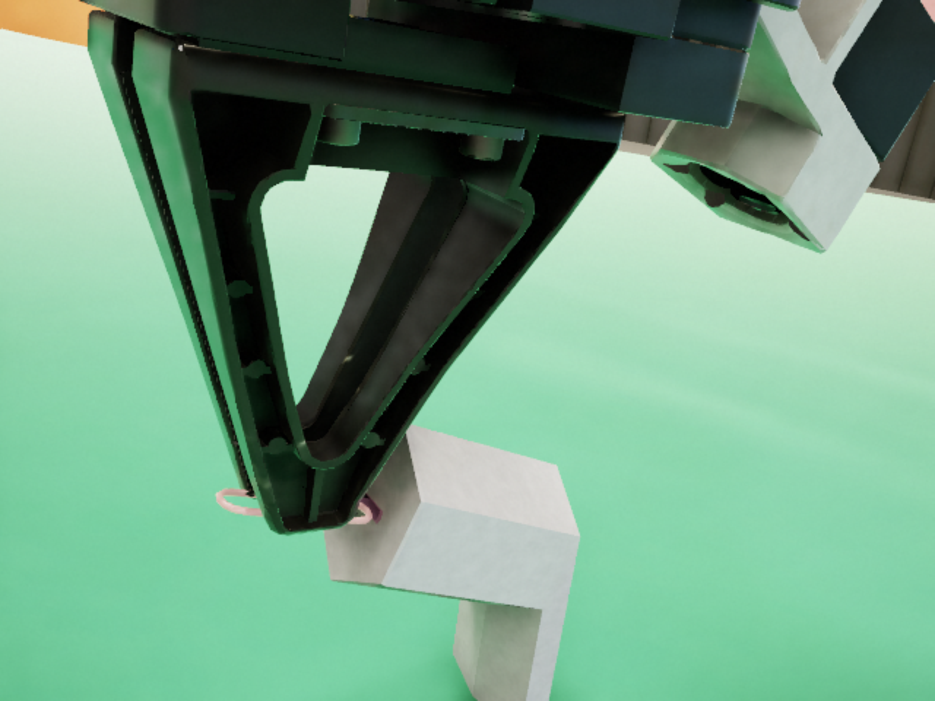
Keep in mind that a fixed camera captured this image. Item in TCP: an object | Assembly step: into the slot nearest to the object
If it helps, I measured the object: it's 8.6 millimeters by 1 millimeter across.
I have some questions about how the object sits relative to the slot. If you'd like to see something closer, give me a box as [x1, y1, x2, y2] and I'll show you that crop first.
[230, 380, 440, 590]
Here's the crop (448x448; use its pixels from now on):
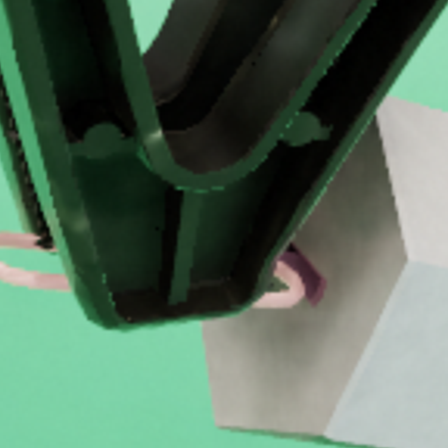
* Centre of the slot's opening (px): (292, 262)
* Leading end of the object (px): (300, 281)
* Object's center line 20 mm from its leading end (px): (75, 260)
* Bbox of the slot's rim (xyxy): [265, 226, 320, 299]
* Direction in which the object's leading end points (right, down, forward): [0.79, 0.18, 0.59]
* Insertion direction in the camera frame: [0.75, 0.27, 0.60]
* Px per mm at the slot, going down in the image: 12.3
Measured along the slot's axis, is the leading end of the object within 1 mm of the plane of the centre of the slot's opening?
Yes
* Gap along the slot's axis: 0 mm
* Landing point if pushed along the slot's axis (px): (303, 281)
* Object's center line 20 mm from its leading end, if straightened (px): (83, 236)
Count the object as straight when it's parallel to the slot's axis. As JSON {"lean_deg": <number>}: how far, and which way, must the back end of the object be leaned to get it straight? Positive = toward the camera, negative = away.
{"lean_deg": 2}
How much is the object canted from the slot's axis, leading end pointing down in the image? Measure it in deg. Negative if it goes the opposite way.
-5
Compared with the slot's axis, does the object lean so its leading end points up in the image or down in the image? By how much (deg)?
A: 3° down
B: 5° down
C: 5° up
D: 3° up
C
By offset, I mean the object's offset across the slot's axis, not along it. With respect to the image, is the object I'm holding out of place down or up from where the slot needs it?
down
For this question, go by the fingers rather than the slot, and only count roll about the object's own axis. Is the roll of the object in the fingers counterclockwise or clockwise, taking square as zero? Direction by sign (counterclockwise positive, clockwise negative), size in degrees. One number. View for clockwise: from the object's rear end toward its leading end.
0
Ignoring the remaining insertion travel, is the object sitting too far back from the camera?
No.
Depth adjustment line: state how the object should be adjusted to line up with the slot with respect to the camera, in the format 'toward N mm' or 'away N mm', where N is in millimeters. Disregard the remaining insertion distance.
away 2 mm
